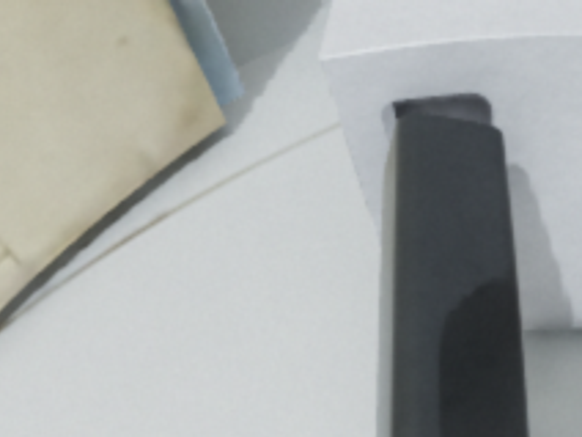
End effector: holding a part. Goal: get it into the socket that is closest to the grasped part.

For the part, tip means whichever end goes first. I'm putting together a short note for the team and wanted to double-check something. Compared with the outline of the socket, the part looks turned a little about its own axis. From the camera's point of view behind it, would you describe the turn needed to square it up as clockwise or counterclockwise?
Counterclockwise

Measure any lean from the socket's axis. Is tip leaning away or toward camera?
toward

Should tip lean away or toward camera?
away

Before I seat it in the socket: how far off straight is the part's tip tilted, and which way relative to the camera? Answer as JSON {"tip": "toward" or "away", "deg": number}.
{"tip": "toward", "deg": 4}

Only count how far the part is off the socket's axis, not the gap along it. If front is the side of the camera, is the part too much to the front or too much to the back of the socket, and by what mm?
Too much to the front, 6.4 mm.

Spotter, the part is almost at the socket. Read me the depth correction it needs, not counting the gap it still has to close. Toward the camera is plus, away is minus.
-6.4 mm

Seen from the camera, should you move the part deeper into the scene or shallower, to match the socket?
Deeper
